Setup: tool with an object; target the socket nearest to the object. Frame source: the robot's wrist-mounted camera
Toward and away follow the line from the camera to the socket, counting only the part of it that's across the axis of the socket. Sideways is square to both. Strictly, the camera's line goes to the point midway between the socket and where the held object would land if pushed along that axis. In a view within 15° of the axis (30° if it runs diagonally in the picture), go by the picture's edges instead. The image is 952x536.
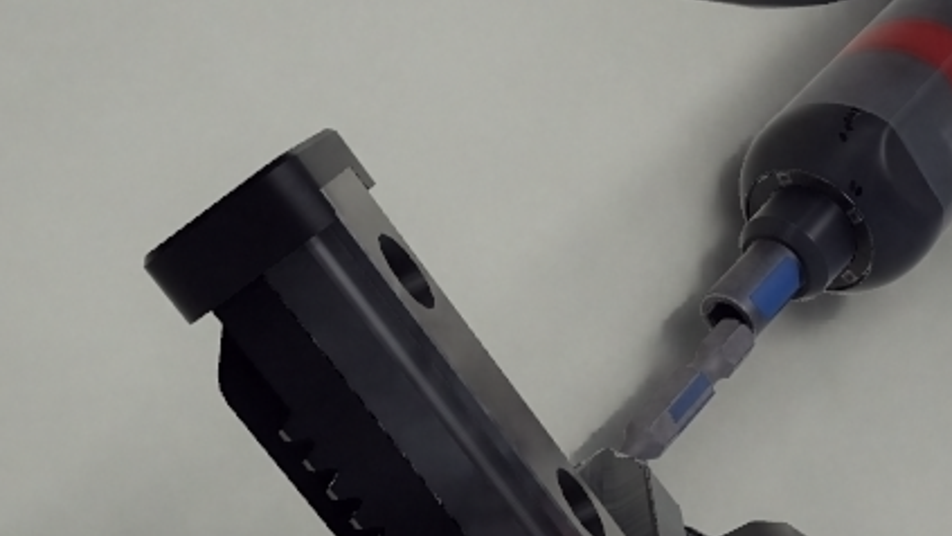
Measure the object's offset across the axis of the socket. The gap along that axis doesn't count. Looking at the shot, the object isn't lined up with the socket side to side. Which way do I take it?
Left
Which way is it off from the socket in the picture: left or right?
Right
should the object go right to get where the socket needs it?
no
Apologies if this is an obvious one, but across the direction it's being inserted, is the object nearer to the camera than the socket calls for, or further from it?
nearer
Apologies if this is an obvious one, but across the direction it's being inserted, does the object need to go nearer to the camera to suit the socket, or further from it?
further
